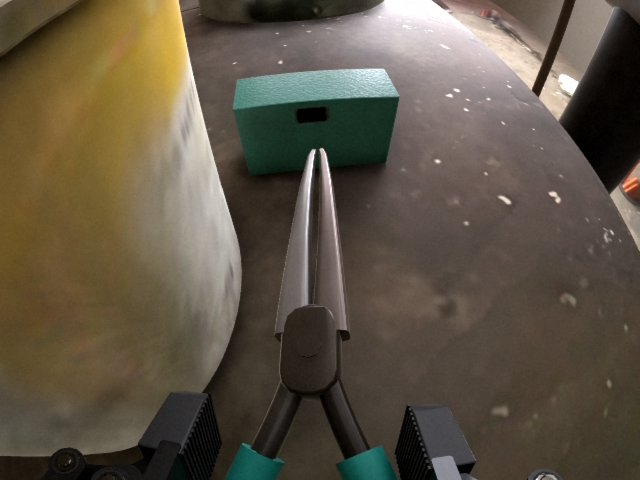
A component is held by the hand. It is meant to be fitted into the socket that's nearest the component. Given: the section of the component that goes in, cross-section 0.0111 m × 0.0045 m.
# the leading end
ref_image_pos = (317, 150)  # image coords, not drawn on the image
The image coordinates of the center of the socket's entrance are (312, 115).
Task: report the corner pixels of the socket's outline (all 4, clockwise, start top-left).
(296, 109), (327, 106), (327, 120), (297, 123)
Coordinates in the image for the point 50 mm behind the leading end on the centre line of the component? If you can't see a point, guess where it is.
(315, 241)
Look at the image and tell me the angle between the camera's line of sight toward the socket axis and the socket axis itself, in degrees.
37 degrees
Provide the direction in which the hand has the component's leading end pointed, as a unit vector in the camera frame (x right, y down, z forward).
[0.01, -0.77, 0.64]
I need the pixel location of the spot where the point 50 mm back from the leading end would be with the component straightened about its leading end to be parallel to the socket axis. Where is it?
(335, 254)
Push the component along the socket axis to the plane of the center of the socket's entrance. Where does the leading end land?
(310, 110)
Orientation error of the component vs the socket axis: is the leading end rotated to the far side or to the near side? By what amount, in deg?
far side, 10 degrees
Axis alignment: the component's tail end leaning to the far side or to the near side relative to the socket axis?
near side
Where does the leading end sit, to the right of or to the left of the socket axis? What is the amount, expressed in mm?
left, 0.5 mm
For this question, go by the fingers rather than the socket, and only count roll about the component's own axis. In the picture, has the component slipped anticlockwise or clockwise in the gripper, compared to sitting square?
anticlockwise
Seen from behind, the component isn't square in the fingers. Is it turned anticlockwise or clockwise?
anticlockwise
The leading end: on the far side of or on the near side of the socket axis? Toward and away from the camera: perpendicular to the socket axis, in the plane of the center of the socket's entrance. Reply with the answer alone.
near side
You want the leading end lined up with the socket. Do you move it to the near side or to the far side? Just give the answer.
far side
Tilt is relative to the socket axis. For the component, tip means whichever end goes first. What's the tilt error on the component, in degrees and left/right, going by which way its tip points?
6° right
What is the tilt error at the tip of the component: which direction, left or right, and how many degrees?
Right, 6°
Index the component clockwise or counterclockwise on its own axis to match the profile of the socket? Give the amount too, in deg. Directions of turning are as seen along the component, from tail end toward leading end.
clockwise, 8 degrees
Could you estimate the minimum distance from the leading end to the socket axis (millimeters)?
2.9 mm
